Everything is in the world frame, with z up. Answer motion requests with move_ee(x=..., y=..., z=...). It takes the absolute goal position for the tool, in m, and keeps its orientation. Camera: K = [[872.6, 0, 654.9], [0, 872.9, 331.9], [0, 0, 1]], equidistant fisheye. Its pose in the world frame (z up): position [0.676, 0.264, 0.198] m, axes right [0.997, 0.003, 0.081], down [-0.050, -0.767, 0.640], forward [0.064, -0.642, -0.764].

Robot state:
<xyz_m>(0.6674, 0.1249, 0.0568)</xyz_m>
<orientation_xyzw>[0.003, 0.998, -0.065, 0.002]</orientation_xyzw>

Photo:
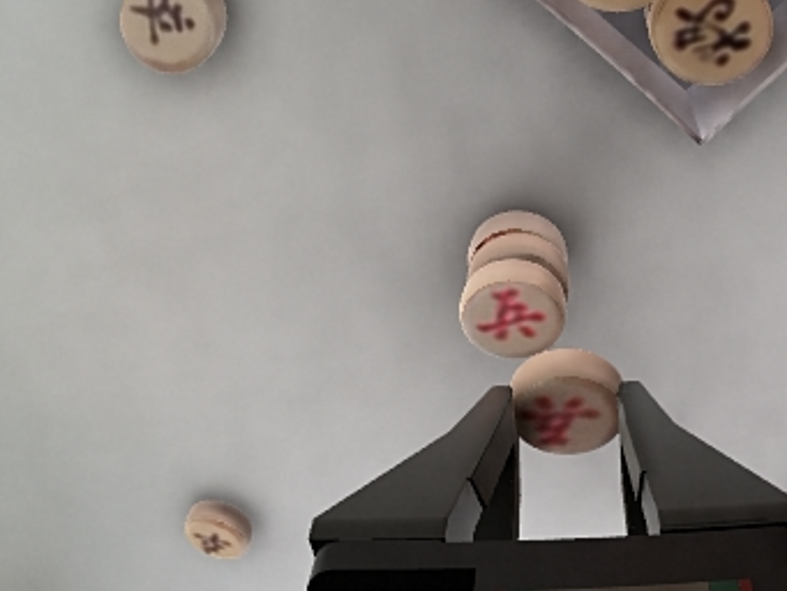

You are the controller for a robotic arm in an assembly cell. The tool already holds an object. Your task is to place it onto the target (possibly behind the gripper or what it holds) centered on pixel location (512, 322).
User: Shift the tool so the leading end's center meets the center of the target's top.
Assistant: move_ee(x=0.6540, y=0.1260, z=0.0339)
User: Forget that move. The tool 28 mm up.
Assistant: move_ee(x=0.6674, y=0.1249, z=0.0848)
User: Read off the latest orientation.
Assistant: [0.003, 0.998, -0.065, 0.002]
